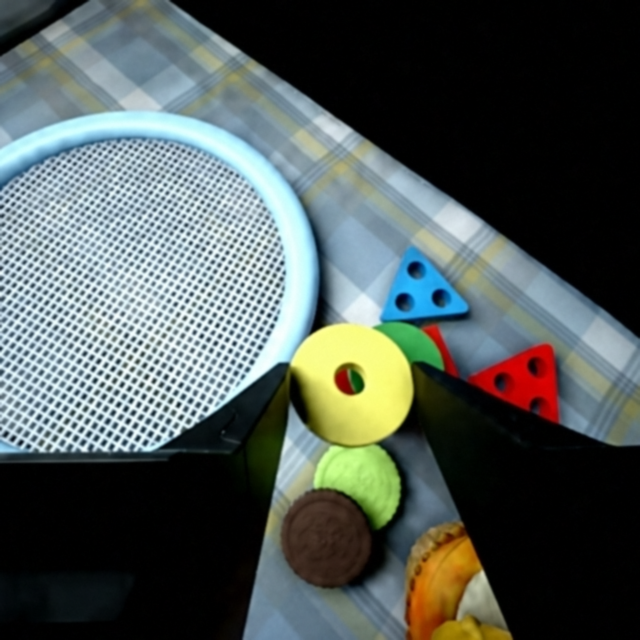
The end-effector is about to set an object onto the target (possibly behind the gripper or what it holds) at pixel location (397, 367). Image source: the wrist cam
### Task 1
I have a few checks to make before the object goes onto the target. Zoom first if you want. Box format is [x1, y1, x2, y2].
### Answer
[210, 170, 560, 520]
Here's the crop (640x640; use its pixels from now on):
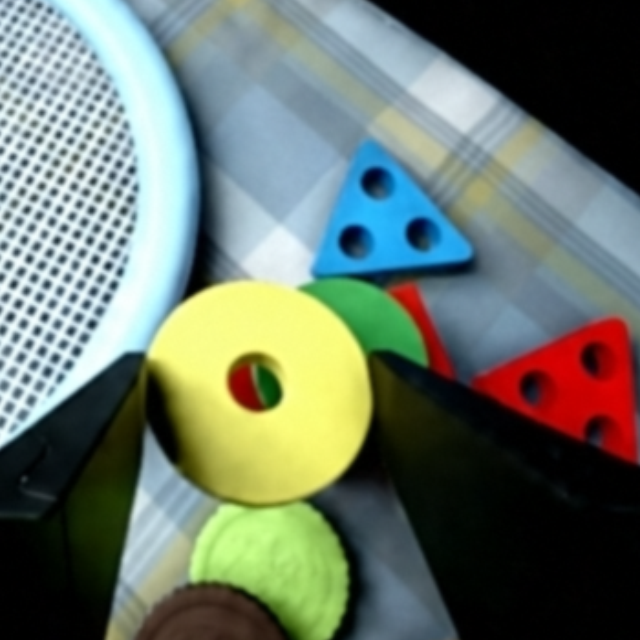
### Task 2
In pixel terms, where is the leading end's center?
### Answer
[253, 393]
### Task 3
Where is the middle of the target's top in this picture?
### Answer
[342, 361]
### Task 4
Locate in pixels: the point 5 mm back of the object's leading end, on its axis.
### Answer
[256, 385]
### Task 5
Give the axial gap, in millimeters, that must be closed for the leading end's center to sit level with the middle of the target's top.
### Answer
24.3 mm
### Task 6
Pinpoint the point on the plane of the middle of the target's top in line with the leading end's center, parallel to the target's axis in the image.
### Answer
[242, 397]
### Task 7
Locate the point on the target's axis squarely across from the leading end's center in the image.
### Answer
[373, 350]
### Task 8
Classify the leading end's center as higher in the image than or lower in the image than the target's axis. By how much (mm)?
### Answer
Lower, 8.8 mm
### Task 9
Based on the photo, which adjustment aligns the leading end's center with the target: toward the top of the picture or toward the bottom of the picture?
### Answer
Up
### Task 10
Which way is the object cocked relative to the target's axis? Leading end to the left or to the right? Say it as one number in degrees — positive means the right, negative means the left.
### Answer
0
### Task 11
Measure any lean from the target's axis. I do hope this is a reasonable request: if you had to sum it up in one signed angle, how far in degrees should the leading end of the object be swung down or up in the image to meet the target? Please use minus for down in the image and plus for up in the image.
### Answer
+14°
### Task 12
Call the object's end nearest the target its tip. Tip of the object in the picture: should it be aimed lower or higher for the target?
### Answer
higher
